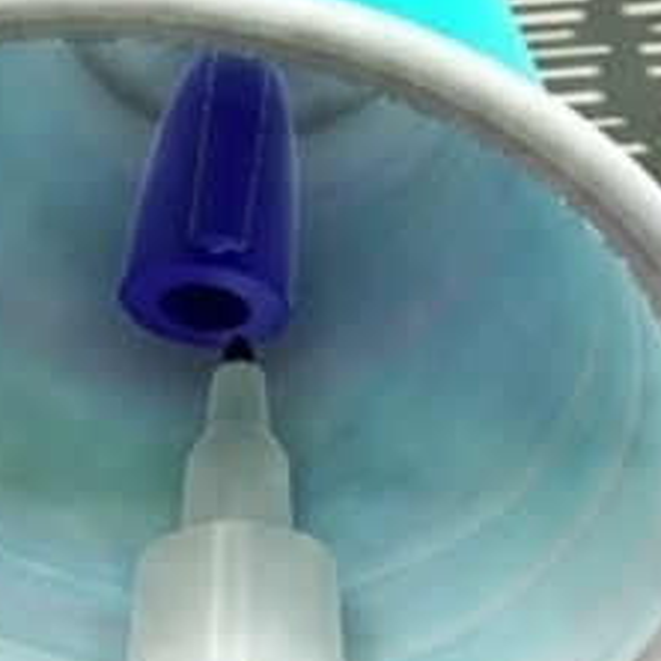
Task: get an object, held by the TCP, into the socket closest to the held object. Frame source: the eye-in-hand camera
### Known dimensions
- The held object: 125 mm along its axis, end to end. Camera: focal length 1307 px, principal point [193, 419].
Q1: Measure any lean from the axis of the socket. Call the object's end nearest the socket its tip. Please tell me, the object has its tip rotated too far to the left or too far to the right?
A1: Too far to the left.
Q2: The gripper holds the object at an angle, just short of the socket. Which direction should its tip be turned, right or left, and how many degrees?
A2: Right, 3 degrees
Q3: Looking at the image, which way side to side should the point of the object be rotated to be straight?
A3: Right
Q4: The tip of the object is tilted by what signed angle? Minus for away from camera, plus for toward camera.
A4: -10°
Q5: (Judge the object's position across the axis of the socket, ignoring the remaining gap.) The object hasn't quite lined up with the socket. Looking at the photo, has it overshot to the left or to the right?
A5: It has overshot to the right.
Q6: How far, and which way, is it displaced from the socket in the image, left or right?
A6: 4.7 mm right
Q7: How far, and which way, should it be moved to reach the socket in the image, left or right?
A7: 4.7 mm left
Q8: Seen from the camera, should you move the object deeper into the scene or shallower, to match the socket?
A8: Deeper
